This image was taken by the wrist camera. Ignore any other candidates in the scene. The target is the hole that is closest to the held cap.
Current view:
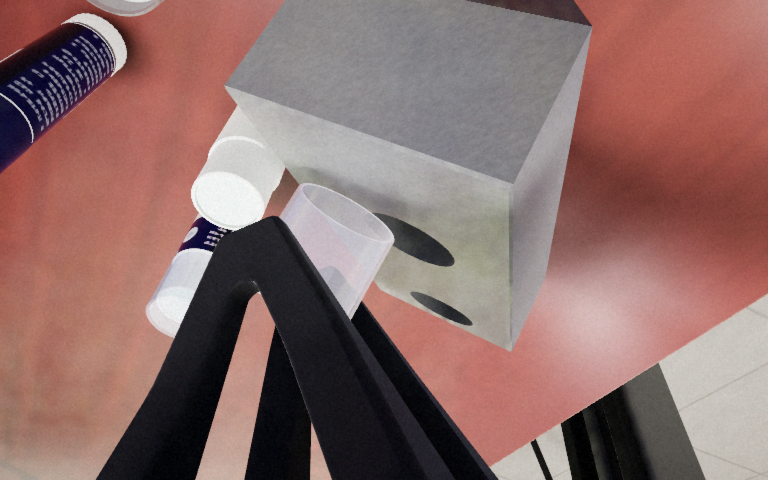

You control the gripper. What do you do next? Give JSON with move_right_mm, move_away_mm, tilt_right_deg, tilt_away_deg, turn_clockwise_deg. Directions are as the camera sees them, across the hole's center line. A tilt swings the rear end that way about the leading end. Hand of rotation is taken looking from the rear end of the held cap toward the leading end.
{"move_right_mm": 16.2, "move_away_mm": 12.2, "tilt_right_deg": 0, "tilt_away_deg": 0, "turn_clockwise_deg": 0}

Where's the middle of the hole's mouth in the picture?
(408, 240)

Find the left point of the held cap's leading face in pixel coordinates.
(298, 187)

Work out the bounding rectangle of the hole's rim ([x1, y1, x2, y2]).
[364, 212, 454, 266]

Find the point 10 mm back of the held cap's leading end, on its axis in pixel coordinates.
(324, 251)

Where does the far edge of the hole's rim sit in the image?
(400, 250)

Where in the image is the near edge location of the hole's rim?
(419, 229)

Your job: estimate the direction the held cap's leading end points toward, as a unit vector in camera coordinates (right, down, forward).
[0.47, -0.85, 0.24]

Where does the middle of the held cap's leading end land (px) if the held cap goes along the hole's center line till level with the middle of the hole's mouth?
(357, 195)

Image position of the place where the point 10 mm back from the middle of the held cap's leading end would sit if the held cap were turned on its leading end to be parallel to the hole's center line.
(324, 251)

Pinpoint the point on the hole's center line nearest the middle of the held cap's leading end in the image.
(399, 258)
